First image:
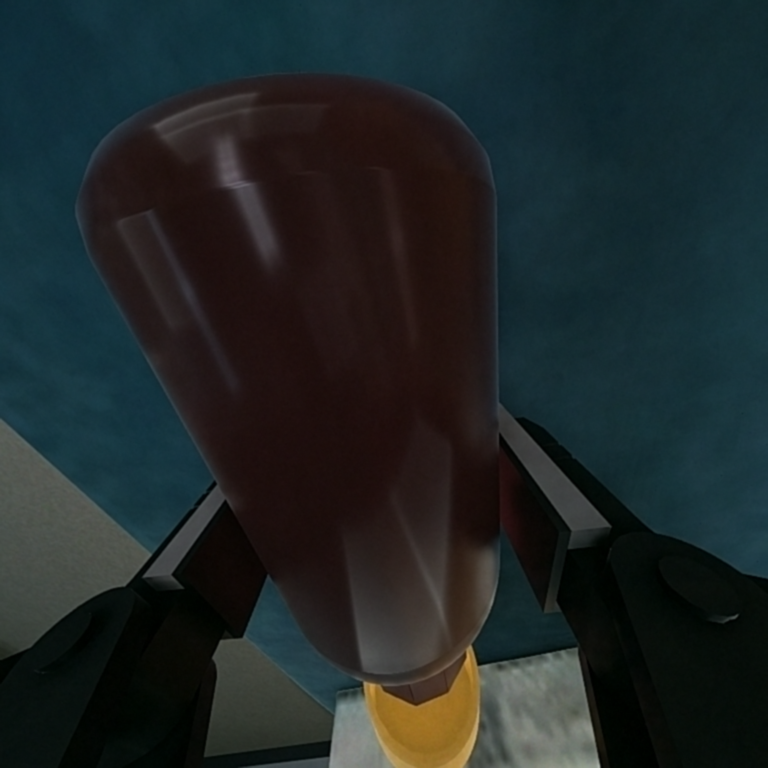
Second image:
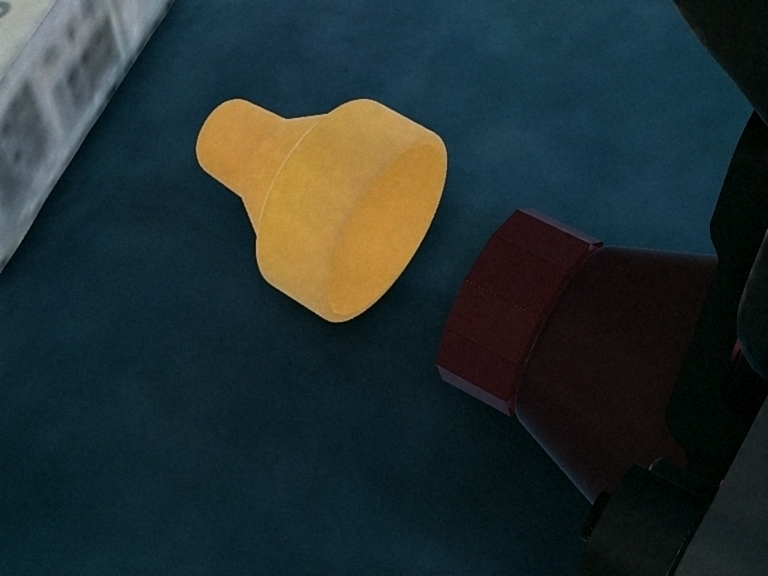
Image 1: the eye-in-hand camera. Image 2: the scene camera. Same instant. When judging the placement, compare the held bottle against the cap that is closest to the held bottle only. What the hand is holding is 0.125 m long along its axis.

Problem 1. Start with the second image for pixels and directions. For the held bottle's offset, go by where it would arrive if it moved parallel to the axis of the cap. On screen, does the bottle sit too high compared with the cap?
No
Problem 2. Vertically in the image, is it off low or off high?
Low
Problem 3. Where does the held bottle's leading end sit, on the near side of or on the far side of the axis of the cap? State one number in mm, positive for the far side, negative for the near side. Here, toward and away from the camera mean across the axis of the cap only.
1.4
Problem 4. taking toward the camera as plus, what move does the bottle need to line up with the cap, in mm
+1.4 mm
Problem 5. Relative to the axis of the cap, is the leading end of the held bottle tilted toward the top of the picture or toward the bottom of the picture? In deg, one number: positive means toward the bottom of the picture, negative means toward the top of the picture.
3
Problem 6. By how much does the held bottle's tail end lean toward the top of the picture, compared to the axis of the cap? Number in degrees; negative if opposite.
3
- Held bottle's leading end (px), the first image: [412, 619]
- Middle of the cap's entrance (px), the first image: [418, 661]
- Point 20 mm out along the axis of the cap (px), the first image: [414, 631]
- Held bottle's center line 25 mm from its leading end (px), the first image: [401, 575]
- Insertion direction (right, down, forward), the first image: [0.13, 0.93, 0.34]
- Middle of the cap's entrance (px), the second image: [387, 231]
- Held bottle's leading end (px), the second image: [487, 293]
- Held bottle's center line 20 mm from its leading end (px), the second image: [579, 341]
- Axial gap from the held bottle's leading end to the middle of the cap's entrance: 24.0 mm
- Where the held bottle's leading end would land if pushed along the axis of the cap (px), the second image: [387, 235]
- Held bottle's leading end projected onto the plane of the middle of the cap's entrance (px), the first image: [418, 656]
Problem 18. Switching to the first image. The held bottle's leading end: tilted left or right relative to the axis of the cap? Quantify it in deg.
3 degrees right
